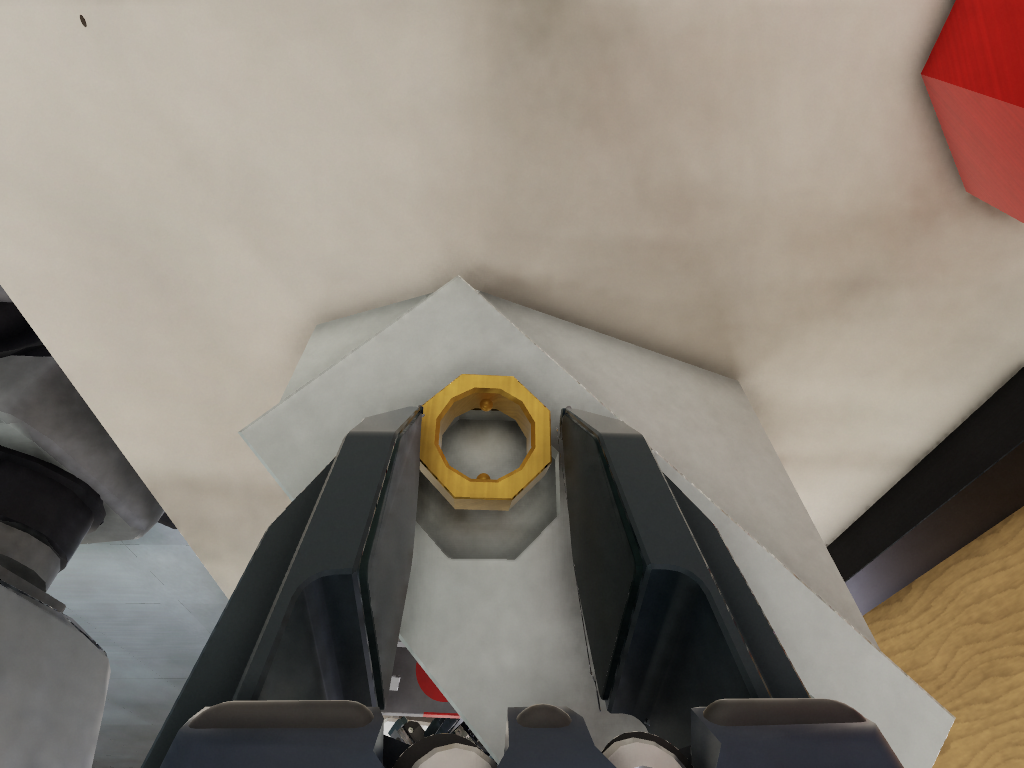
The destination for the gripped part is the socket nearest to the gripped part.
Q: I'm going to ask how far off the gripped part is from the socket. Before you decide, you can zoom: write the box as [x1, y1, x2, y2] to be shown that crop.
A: [370, 280, 680, 590]
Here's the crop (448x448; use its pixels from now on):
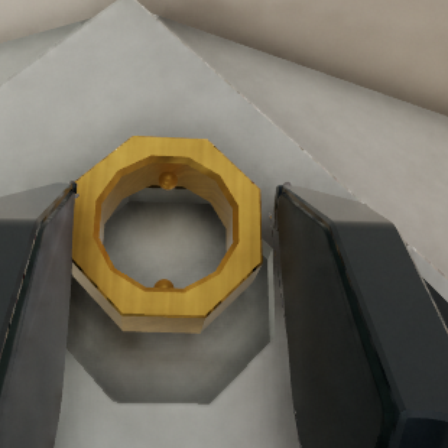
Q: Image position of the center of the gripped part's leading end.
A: [165, 244]
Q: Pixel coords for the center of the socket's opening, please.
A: [165, 288]
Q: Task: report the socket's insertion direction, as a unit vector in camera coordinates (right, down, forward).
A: [-0.05, 0.44, 0.90]
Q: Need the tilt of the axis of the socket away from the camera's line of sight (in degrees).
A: 14.9°
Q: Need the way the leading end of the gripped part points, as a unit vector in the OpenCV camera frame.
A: [-0.08, 0.45, 0.89]
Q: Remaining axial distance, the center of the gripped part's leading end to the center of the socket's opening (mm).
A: Unclear when looking along the axis: about 0 to 10 mm. A look from the side would settle it.
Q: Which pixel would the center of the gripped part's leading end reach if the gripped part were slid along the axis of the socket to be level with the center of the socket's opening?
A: [165, 247]
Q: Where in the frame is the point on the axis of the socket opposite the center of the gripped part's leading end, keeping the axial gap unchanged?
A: [165, 285]
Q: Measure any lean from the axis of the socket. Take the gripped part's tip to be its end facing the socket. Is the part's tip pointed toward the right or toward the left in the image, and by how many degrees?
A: Toward the left, 1.9°
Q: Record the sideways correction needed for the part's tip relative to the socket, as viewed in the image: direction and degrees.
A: Right, 1.9°
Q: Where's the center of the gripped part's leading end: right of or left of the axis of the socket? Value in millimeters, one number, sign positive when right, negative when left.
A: 0
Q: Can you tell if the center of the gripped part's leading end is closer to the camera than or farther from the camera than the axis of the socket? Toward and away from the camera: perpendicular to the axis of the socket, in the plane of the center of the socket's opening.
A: Farther
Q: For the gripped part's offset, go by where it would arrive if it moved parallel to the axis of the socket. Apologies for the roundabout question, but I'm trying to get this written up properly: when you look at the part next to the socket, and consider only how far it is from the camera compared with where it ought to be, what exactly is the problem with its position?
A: It's too far from the camera
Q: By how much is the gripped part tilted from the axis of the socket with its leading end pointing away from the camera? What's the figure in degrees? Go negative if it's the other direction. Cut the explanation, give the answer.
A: -0.4
